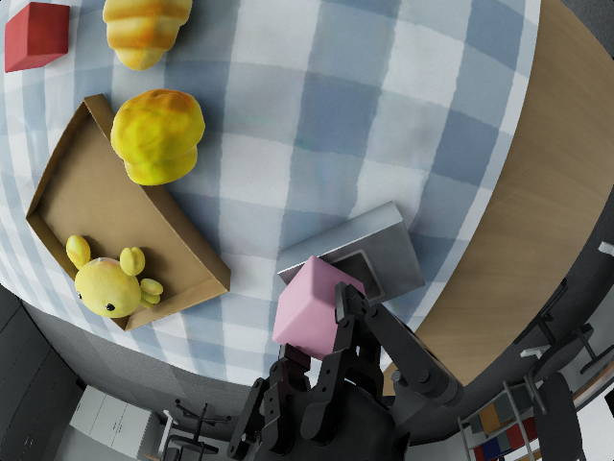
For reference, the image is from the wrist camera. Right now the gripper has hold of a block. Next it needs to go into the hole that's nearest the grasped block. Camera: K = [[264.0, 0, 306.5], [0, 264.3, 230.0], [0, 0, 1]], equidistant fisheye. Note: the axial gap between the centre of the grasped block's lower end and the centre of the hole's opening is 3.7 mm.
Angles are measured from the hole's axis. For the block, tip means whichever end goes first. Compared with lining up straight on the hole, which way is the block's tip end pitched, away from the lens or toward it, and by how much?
Away from the lens, 6°

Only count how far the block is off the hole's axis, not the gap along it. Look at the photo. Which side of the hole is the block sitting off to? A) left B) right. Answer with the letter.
A

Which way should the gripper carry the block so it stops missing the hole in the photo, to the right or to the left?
It should carry it to the right.

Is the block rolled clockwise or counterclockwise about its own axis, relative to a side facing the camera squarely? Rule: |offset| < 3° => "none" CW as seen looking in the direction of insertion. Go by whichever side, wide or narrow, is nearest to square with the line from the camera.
clockwise

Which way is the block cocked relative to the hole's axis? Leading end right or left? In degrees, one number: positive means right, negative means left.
-1

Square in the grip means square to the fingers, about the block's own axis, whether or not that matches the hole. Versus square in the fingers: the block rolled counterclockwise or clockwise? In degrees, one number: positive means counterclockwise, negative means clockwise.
10

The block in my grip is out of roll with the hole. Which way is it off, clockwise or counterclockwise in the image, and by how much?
Counterclockwise, by 28°.

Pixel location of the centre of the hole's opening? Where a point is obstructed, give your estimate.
x=343, y=286

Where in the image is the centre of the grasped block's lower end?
x=320, y=289

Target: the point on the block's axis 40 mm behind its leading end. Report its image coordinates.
x=321, y=325

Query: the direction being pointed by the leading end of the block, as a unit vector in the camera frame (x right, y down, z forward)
[0.03, -0.42, 0.90]

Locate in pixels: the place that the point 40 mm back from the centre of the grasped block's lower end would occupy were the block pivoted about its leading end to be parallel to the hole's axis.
x=321, y=329

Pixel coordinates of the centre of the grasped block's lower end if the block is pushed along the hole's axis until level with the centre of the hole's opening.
x=320, y=286
